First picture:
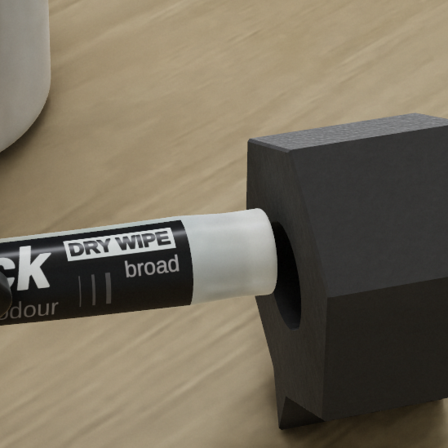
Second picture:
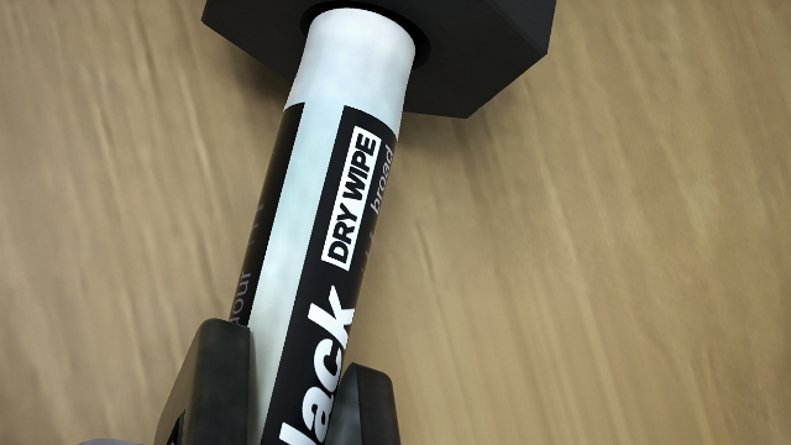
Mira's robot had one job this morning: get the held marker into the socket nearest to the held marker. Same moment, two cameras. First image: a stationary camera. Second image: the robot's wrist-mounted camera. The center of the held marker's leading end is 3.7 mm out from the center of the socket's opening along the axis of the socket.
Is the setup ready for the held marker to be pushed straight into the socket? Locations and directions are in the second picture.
Not yet. Swing the held marker's back end 3 degrees farther from the camera, pivoting on its leading end. Shift the held marker 6.4 mm farther from the camera. Then slide it straight in.
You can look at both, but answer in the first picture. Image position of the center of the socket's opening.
(283, 277)
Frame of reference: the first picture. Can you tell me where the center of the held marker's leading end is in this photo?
(265, 252)
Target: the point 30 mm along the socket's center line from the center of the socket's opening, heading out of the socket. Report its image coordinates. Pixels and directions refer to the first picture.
(144, 301)
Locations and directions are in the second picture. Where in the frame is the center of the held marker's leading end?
(363, 39)
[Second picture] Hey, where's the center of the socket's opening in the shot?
(365, 39)
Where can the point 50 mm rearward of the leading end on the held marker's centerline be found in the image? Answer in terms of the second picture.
(293, 315)
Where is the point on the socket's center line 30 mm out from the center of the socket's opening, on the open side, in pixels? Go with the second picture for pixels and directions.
(326, 192)
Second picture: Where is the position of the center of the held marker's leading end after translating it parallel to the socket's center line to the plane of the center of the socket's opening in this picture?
(367, 21)
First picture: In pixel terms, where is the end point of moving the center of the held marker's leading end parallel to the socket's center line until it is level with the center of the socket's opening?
(282, 249)
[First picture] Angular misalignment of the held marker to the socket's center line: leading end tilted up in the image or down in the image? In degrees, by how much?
down, 3 degrees
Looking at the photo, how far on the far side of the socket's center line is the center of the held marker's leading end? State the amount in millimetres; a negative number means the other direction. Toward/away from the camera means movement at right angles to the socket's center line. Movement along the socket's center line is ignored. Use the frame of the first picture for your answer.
-2.7
